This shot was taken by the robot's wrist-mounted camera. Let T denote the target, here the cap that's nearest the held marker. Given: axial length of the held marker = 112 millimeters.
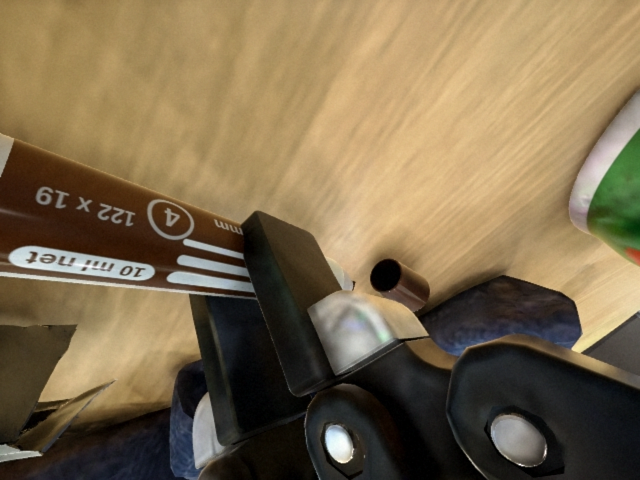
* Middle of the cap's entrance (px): (385, 275)
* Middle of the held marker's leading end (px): (354, 286)
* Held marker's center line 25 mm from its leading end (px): (317, 277)
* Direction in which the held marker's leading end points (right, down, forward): [0.58, 0.25, 0.77]
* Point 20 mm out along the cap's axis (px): (358, 256)
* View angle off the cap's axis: 37 degrees
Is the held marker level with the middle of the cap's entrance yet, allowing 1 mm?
No
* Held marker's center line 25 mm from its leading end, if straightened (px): (312, 263)
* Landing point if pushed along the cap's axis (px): (368, 294)
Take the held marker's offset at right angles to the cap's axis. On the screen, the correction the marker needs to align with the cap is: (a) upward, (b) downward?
(a) upward
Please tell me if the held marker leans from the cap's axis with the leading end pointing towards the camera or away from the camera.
Away
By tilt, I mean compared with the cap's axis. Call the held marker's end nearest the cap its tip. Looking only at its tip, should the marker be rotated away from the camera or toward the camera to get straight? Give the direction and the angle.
Toward the camera, 12°
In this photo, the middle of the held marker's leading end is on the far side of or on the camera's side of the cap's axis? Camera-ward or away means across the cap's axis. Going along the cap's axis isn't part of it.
Far side
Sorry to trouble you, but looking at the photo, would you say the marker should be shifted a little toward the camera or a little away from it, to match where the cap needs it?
toward
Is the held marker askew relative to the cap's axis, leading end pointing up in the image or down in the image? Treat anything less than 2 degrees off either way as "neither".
Up
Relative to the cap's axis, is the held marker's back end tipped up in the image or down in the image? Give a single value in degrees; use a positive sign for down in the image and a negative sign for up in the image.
7
